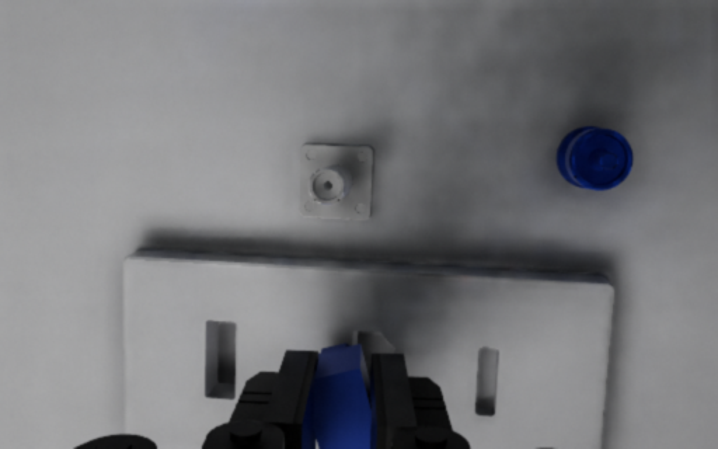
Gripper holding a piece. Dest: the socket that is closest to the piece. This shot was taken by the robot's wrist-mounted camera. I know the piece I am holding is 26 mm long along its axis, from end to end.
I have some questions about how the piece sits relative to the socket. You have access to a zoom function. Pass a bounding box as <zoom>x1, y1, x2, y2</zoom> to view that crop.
<zoom>260, 299, 410, 449</zoom>
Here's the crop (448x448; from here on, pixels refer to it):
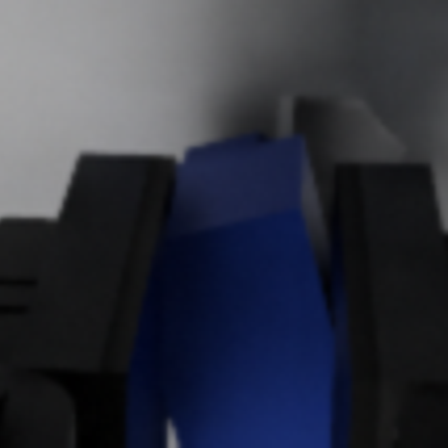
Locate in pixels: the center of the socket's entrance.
(338, 212)
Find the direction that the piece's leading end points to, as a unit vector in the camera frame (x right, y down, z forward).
[0.01, -0.14, 0.99]
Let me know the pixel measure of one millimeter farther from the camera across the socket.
12.0
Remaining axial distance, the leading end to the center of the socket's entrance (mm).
2 mm
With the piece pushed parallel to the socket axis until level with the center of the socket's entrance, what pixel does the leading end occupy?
(262, 224)
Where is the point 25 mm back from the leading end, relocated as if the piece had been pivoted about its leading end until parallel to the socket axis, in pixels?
(214, 357)
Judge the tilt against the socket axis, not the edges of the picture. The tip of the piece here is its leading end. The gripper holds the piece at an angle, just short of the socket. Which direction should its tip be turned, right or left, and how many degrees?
Right, 6 degrees
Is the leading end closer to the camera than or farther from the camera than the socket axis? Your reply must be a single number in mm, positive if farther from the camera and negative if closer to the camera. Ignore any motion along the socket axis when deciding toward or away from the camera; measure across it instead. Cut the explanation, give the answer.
3
